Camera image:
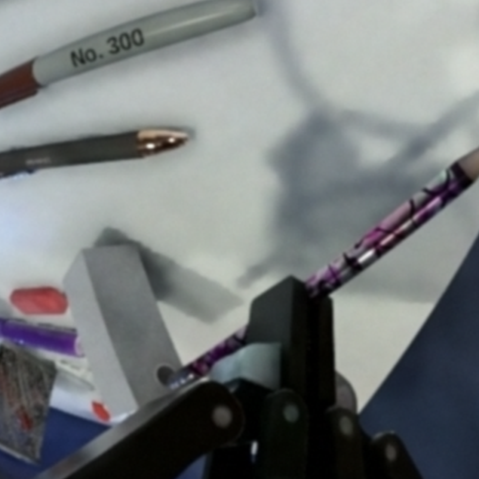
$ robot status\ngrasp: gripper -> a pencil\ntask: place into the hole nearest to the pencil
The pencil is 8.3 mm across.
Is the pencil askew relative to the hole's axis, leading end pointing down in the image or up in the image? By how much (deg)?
5° down
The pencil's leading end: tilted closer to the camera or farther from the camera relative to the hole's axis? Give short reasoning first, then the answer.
Leading end at [175, 383]
50 mm back along its center line: [240, 341]
If it were straight, that would be at [236, 356]
The difference has a component of 11.4 px farther from the camera
At about 2.15 px/mm, that's 11.4 / 2.15 = 5.3 mm
Its tail end leans asin(5.3 / 50) = 6° that way, so its leading end points closer to the camera
Answer: closer
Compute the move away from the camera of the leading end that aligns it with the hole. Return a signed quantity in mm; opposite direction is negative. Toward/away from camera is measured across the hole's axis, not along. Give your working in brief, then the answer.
Leading end at [175, 383], hole at [166, 375]
Gap along the axis ≈ 6.6 mm
Pushed straight in, it lands at [168, 386]
Its miss has a component of 2.5 px closer to the camera
Scale that way ≈ 1.86 px/mm
Offset = 2.5 / 1.86 = 1.3 mm
Answer: 1.3
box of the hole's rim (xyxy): [156, 365, 175, 385]
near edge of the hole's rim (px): [157, 379]
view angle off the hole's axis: 28°
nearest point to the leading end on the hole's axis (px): [172, 372]
